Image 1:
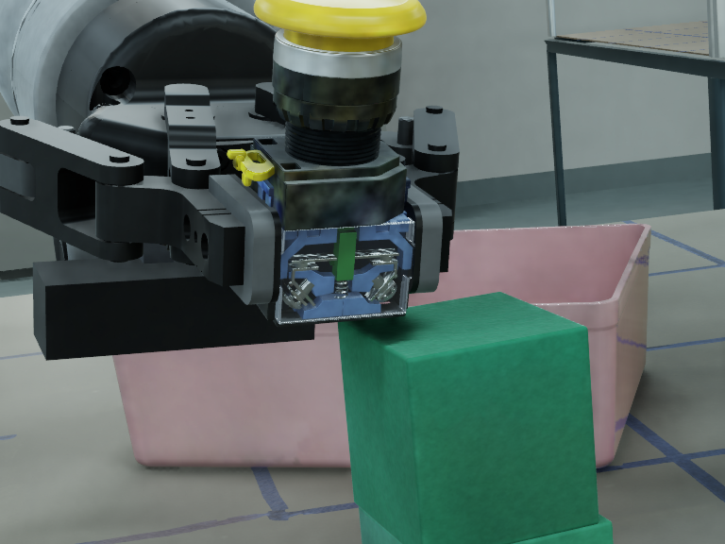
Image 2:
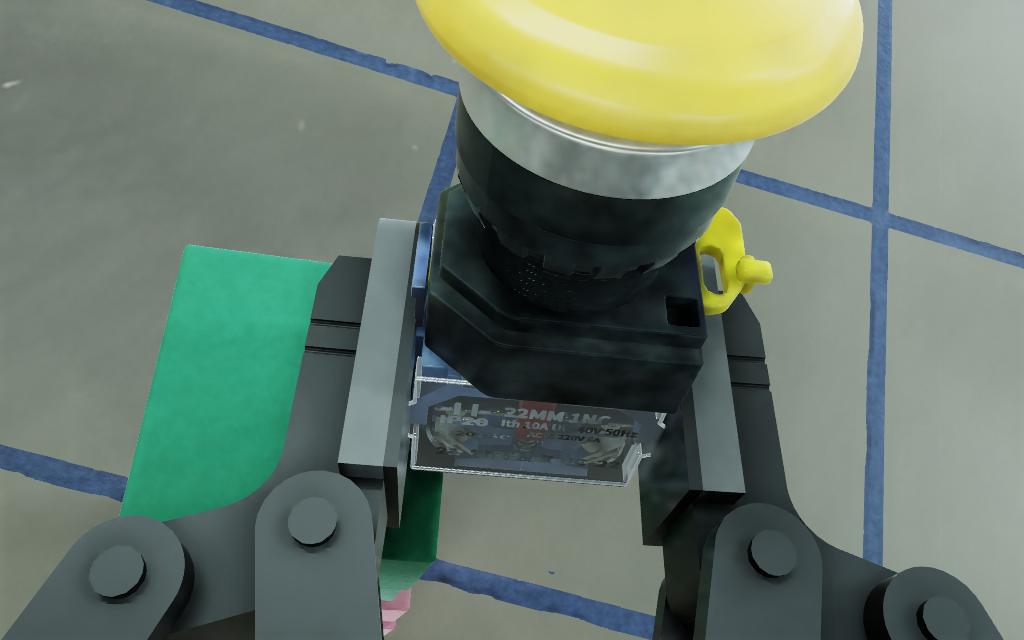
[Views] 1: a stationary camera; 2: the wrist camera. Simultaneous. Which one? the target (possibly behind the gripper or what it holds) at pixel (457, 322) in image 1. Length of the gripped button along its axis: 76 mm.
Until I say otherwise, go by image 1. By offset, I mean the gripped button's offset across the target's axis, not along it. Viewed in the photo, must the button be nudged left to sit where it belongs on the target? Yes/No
No

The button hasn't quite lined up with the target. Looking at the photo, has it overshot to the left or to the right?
It has overshot to the left.

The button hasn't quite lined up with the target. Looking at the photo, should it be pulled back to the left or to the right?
It should be pulled back to the right.

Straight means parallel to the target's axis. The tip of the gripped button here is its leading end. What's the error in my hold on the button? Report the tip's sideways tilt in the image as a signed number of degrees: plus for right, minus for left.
-9°

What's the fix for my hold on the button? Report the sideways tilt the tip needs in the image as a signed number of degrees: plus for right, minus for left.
9°

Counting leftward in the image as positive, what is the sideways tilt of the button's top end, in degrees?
-9°

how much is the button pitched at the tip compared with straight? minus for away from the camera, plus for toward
-11°

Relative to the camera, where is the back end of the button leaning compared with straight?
Toward the camera

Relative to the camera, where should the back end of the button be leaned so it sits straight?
Away from the camera

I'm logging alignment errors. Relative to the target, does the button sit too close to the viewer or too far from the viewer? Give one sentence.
It sits too close to the viewer.

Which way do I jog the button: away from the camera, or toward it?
away
